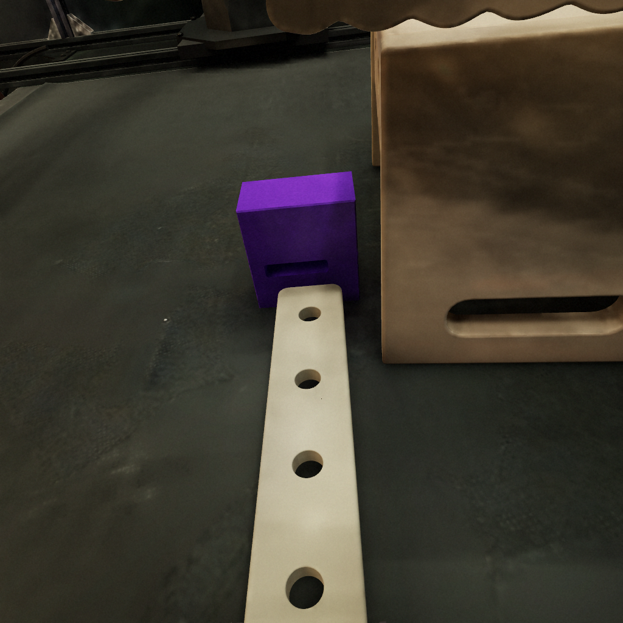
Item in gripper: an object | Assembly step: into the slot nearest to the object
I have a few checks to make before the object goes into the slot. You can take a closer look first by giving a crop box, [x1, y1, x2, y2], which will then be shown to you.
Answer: [140, 220, 500, 580]
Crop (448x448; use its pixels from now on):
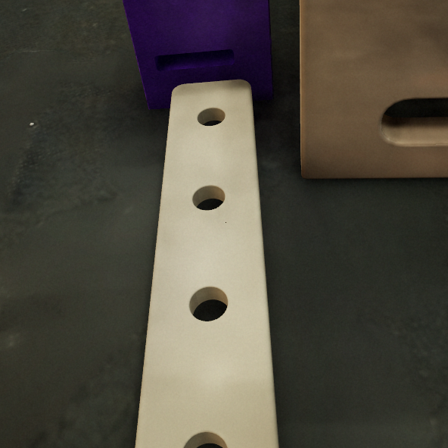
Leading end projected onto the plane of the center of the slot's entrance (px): [211, 67]
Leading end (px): [211, 86]
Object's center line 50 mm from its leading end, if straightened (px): [211, 187]
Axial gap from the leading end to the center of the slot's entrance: 0.0119 m
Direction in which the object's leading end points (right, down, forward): [0.01, -0.64, 0.77]
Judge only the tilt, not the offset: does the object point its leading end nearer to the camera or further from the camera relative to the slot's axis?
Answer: Further
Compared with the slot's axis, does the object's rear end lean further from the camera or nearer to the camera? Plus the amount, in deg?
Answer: Nearer, 3°
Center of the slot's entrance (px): [194, 60]
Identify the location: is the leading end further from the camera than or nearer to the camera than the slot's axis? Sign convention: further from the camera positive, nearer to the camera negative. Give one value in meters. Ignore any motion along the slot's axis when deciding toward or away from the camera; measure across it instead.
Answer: 0.0034
